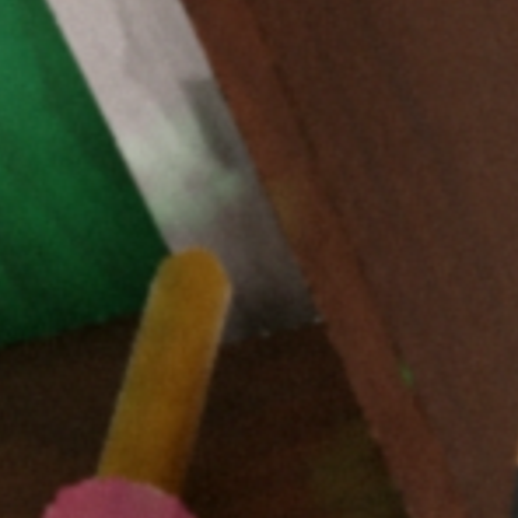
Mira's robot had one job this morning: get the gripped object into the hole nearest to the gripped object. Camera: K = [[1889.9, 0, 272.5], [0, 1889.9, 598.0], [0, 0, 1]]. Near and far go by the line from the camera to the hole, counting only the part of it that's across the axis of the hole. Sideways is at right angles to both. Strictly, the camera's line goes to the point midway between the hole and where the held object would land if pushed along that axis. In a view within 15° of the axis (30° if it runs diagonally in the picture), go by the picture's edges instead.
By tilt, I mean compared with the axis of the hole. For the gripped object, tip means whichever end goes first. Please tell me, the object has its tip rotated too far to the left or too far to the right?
Too far to the left.

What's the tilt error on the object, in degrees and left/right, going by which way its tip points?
5° left

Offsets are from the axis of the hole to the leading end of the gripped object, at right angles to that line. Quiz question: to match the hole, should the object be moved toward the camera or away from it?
Toward it

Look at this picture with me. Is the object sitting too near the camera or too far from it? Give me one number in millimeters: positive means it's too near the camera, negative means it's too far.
-9.6 mm

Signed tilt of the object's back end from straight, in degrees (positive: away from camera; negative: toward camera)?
+7°

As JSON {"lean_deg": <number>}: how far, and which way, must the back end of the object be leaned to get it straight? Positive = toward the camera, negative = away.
{"lean_deg": 7}

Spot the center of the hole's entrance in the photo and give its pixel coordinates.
(250, 113)

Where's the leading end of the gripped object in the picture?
(199, 260)

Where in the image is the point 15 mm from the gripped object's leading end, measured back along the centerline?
(164, 390)

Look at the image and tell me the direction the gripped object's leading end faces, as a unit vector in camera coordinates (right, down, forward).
[0.15, -0.77, 0.62]

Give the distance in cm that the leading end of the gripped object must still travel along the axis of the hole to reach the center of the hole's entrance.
0.78 cm

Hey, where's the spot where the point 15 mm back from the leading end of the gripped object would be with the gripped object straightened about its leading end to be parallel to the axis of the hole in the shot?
(155, 366)

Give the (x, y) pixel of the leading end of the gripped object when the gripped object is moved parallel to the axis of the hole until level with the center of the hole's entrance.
(219, 211)

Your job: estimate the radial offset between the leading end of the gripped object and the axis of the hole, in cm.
0.96 cm
